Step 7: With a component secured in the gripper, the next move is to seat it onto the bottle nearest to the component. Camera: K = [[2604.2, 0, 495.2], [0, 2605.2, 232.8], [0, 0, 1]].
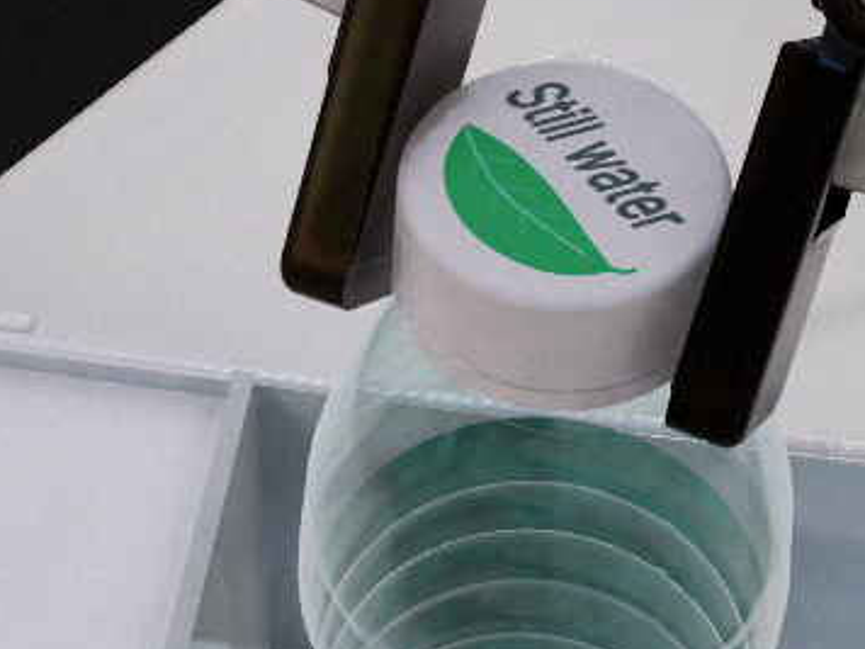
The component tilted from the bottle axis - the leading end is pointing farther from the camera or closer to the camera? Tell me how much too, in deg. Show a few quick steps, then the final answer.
Leading end at (558, 280)
10 mm back along its center line: (563, 213)
If it were straight, that would be at (563, 214)
The difference has a component of 0.8 px farther from the camera
At about 7.88 px/mm, that's 0.8 / 7.88 = 0.1 mm
Its top leans asin(0.1 / 10) = 1° that way, so its leading end points closer to the camera
Answer: 1° closer
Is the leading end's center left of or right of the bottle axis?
Left
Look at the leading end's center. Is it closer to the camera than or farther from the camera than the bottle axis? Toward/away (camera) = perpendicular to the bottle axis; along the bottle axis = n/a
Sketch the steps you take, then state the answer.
Leading end at (558, 280), bottle at (578, 135)
Gap along the axis ≈ 2.7 mm
Pushed straight on, it lands at (556, 297)
Its miss has a component of 163.5 px closer to the camera
Scale that way ≈ 7.38 px/mm
Offset = 163.5 / 7.38 = 22.2 mm
Answer: Closer
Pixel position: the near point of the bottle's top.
(570, 227)
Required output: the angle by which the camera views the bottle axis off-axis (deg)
43
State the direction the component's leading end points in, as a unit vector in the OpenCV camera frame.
[-0.03, 0.66, 0.75]
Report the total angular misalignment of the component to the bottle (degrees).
1
